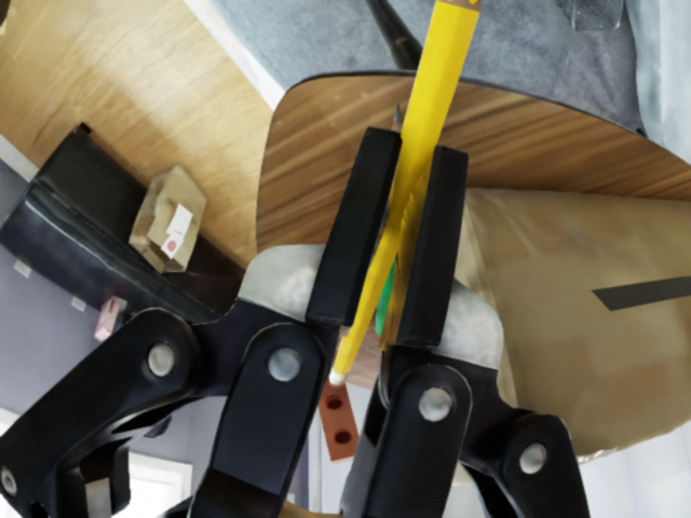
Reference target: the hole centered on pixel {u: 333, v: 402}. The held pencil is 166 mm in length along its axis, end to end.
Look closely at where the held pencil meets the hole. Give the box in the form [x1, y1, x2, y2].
[280, 340, 390, 450]
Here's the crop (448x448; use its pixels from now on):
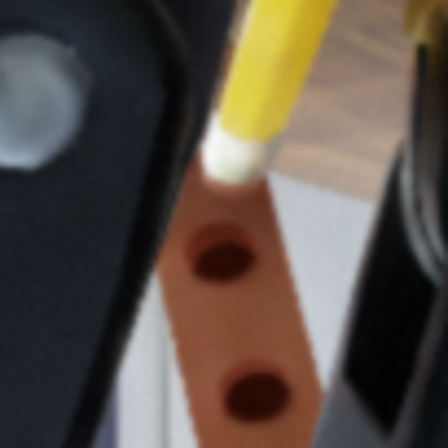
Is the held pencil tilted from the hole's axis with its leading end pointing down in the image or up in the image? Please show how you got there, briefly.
Leading end at [231, 174]
30 mm back along its center line: [269, 65]
If it were straight, that would be at [208, 89]
The difference has a component of 25.0 px up in the image
At about 9.88 px/mm, that's 25.0 / 9.88 = 2.5 mm
Its back end leans asin(2.5 / 30) = 5° that way, so its leading end points down in the image
So: down
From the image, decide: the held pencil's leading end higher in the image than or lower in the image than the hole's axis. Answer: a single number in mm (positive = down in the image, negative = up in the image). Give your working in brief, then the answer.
Leading end at [231, 174], hole at [220, 252]
Gap along the axis ≈ 11.3 mm
Pushed straight in, it lands at [237, 199]
Its miss has a component of 53.6 px up in the image
Scale that way ≈ 7.97 px/mm
Offset = 53.6 / 7.97 = 6.7 mm
So: -6.7
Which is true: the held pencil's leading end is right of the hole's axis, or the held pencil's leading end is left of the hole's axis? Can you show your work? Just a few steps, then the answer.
Leading end at [231, 174], hole at [220, 252]
Gap along the axis ≈ 11.3 mm
Pushed straight in, it lands at [237, 199]
Its miss has a component of 17.1 px right
Scale that way ≈ 8.38 px/mm
Offset = 17.1 / 8.38 = 2.0 mm
So: right
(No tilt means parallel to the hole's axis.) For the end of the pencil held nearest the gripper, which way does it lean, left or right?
right
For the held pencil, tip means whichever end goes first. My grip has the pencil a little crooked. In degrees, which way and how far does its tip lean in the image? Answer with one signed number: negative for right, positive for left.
11°
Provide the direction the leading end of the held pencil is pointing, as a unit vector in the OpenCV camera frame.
[-0.14, 0.64, 0.75]
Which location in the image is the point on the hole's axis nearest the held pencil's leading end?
[212, 231]
